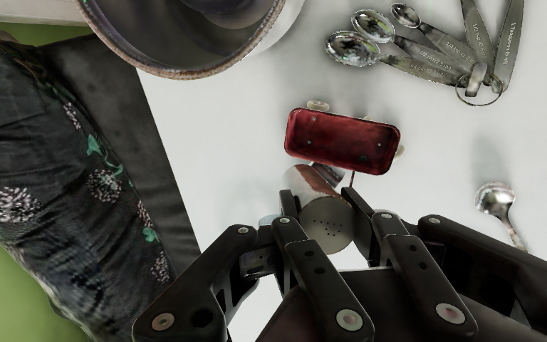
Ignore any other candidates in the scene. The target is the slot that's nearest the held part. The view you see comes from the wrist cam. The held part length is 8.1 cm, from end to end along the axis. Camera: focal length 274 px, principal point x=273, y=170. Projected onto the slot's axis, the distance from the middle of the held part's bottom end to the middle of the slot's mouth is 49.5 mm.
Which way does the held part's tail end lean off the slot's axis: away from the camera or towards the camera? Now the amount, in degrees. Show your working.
Leading end at x=300, y=184
50 mm back along its center line: x=314, y=205
If it were straight, that would be at x=286, y=219
The difference has a component of 17.8 px towards the camera
At about 1.32 px/mm, that's 17.8 / 1.32 = 13.5 mm
Its tail end leans asin(13.5 / 50) = 16° that way, so its leading end points away from the camera
Final answer: 16 deg towards

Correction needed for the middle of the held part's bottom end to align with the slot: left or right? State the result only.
Right

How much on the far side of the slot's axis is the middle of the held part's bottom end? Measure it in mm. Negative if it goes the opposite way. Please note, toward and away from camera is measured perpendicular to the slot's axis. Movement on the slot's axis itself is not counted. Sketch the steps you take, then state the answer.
Leading end at x=300, y=184, slot at x=338, y=142
Gap along the axis ≈ 49.5 mm
Pushed straight in, it lands at x=310, y=160
Its miss has a component of 25.4 px away from the camera
Scale that way ≈ 1.01 px/mm
Offset = 25.4 / 1.01 = 25.1 mm
Final answer: 25.1

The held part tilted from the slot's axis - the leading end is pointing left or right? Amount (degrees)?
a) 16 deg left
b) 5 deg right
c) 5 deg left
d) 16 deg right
a
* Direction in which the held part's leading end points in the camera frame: [-0.07, -0.22, 0.97]
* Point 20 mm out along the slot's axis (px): x=336, y=150
